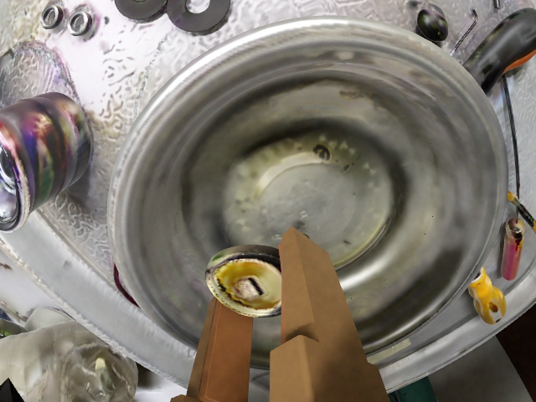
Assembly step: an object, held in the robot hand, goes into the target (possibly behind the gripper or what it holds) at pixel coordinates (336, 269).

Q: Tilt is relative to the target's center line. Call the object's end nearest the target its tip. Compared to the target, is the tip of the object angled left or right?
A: Right.

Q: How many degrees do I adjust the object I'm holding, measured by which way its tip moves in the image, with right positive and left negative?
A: -4°

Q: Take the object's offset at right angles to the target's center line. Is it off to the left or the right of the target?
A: left

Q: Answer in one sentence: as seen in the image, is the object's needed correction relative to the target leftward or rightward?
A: Its needed correction is rightward.

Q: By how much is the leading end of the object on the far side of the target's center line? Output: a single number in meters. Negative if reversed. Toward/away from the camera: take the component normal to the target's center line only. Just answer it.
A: -0.0073

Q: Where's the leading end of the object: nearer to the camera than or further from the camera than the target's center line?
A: Nearer

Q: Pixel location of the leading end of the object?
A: [254, 278]

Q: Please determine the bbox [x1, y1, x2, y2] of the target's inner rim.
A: [130, 49, 494, 363]

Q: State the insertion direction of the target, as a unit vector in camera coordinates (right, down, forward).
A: [-0.05, -0.48, 0.88]

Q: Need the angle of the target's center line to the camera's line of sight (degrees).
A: 46

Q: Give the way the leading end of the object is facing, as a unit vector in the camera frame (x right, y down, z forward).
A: [0.01, -0.47, 0.88]

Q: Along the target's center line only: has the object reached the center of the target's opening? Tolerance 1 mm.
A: No

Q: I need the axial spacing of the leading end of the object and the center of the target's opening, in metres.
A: 0.0041

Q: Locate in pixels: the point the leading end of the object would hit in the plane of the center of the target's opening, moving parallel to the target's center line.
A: [254, 269]
